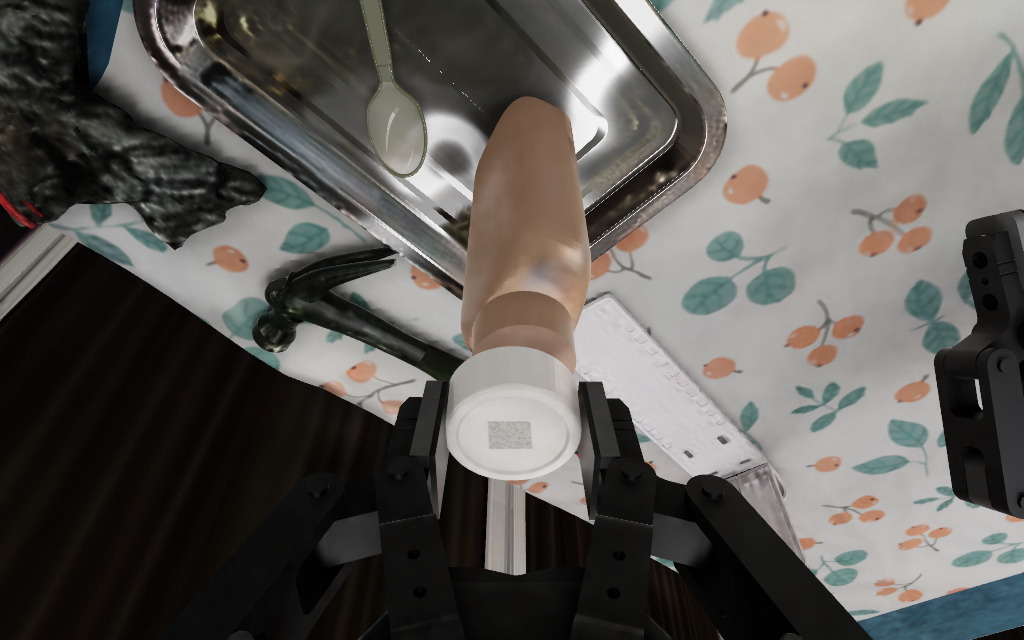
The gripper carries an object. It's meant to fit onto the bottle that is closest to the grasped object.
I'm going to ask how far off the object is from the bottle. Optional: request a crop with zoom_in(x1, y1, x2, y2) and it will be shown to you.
zoom_in(360, 270, 580, 490)
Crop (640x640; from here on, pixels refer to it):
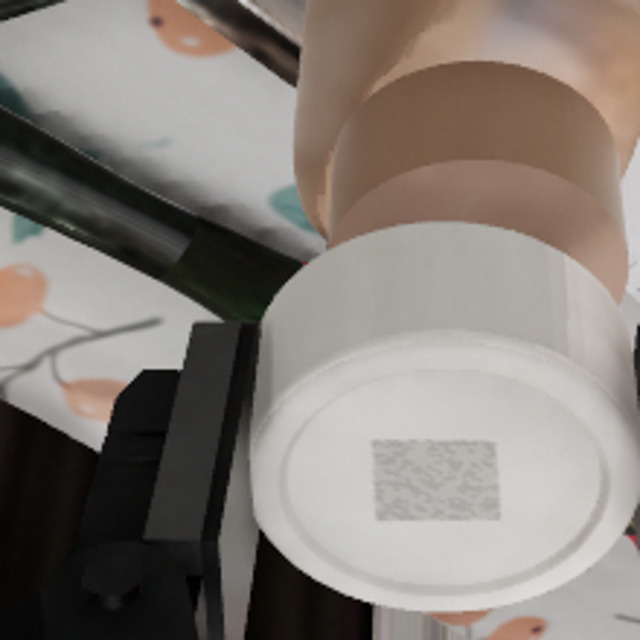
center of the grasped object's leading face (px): (443,365)
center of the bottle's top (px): (477,273)
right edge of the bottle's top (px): (631,273)
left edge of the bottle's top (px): (323,274)
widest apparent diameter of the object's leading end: 378 px
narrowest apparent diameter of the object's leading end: 274 px
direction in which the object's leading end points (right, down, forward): [0.00, -0.60, 0.80]
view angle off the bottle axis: 45 degrees
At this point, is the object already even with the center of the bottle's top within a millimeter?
no
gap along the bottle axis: 0.0213 m
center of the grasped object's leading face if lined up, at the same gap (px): (479,409)
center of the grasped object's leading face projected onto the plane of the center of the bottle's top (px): (444,229)
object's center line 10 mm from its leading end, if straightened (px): (442,437)
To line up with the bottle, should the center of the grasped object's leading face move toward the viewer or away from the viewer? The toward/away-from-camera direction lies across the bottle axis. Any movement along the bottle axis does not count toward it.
away
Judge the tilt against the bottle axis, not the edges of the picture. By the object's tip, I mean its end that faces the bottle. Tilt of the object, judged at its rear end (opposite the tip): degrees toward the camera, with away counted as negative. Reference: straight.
5°
